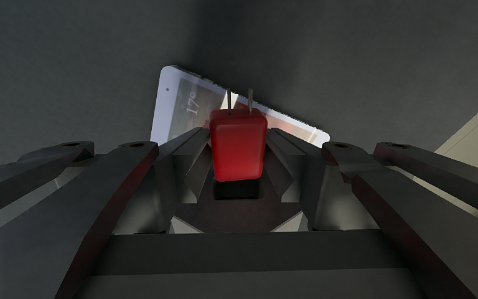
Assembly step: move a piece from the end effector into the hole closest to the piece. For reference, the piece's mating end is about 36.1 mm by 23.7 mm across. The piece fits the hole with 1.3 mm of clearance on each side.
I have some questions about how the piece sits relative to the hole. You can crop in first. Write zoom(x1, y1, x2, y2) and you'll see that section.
zoom(150, 70, 320, 240)
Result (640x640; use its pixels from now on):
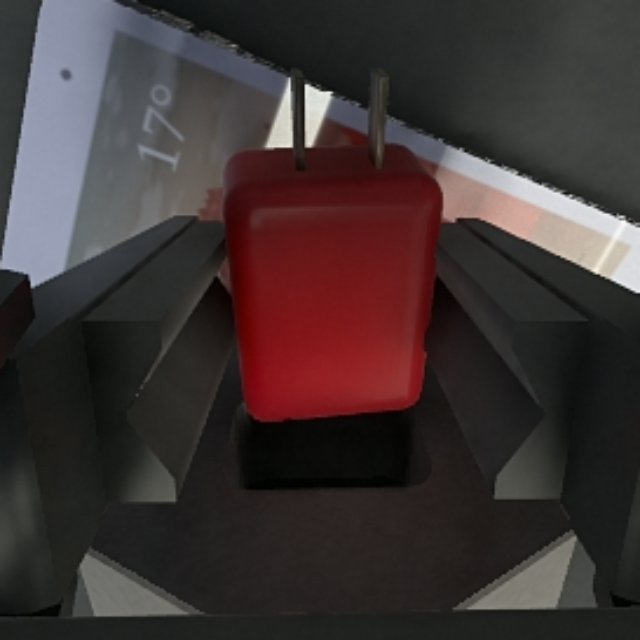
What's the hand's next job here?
Swing the piece's rear end 7° away from the camera, pivoting on its leading end. Roll it 6° clockwise, as seen from its rear end. Shift the piece 12.3 mm towards the camera. Then slide it straight in.
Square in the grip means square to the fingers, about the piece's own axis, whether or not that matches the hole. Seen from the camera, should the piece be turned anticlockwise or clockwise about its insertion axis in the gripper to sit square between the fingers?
Clockwise
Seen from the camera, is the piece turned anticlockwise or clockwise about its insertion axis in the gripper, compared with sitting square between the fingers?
Anticlockwise
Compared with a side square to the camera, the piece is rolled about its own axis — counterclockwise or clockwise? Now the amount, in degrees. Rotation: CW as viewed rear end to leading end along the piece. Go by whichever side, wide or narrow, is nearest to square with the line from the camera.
Counterclockwise, 7°
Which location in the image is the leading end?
x=328, y=385
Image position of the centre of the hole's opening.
x=326, y=437
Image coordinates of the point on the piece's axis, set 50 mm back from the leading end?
x=327, y=158
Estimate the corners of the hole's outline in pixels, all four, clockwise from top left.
x=236, y=398, x=413, y=395, x=436, y=486, x=217, y=490
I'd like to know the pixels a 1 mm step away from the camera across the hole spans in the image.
3.4
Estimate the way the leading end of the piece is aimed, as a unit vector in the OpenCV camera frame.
[0.00, 0.83, 0.56]
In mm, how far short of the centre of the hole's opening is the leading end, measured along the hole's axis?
3.8 mm
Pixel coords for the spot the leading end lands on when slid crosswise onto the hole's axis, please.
x=326, y=422
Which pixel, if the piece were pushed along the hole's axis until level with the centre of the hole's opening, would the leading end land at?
x=328, y=399
